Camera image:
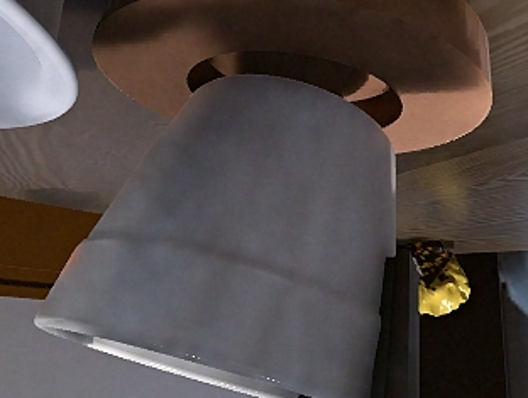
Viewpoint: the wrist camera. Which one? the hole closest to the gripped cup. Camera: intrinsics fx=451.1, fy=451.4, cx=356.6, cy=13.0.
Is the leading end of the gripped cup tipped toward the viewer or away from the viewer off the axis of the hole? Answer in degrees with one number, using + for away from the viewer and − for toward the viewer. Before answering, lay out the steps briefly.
If it were straight, the gripped cup would be seen about 73° from end-on
It's seen about 64° from end-on
Its tail end leans 73 - 64 = 9° toward the viewer, so its leading end points away from the viewer
Final answer: 9

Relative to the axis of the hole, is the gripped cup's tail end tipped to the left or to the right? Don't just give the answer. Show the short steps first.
Leading end at (292, 134)
50 mm back along its center line: (236, 302)
If it were straight, that would be at (262, 309)
The difference has a component of 26.4 px to the left
At about 3.71 px/mm, that's 26.4 / 3.71 = 7.1 mm
Its tail end leans asin(7.1 / 50) = 8° that way, so its leading end points to the right
Final answer: left

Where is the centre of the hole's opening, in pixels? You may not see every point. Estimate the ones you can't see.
(295, 101)

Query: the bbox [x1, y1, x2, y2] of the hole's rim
[187, 51, 402, 136]

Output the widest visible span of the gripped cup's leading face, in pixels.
207

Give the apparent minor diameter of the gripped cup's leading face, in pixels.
97

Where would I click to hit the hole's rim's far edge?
(290, 133)

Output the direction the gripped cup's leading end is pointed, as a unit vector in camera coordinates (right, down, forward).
[0.20, -0.71, 0.68]

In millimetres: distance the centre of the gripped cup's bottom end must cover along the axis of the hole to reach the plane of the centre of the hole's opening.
13.3 mm

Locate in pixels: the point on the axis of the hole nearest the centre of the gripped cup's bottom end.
(289, 137)

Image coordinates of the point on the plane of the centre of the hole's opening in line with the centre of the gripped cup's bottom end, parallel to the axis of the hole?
(298, 97)
